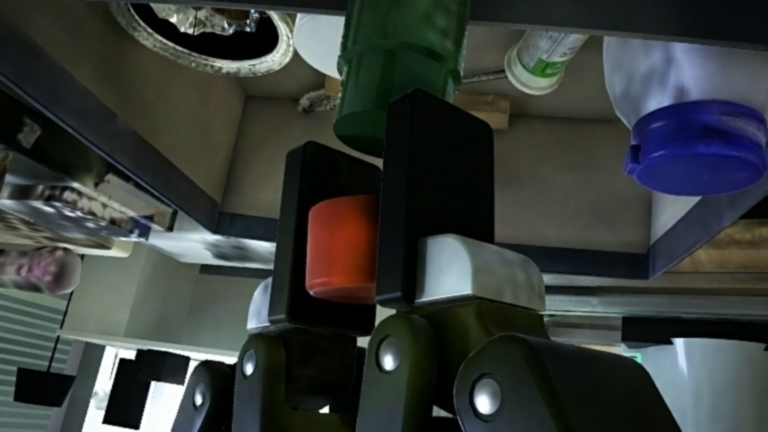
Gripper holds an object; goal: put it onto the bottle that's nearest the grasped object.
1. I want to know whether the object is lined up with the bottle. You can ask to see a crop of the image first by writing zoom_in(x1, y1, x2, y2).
zoom_in(220, 70, 500, 350)
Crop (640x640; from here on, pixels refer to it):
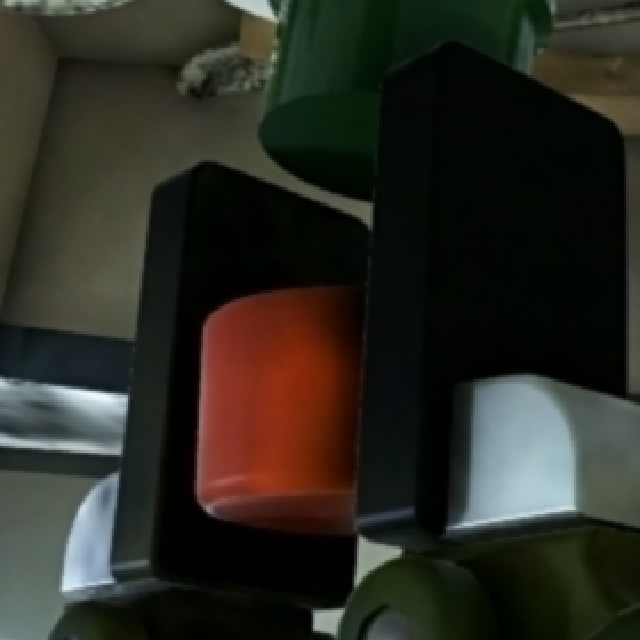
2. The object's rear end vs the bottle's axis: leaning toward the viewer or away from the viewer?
away
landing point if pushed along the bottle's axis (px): (389, 153)
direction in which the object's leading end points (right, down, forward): [0.02, -0.96, 0.27]
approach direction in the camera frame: [0.15, -0.94, 0.30]
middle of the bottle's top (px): (387, 155)
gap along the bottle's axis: 16.3 mm
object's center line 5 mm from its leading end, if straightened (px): (351, 389)
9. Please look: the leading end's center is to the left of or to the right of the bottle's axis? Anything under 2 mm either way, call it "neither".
neither
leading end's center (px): (360, 331)
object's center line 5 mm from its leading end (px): (359, 390)
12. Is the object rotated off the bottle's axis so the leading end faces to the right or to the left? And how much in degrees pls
7.5° left
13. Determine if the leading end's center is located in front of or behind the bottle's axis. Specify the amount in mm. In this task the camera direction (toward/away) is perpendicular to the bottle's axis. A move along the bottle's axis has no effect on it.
0.4 mm in front
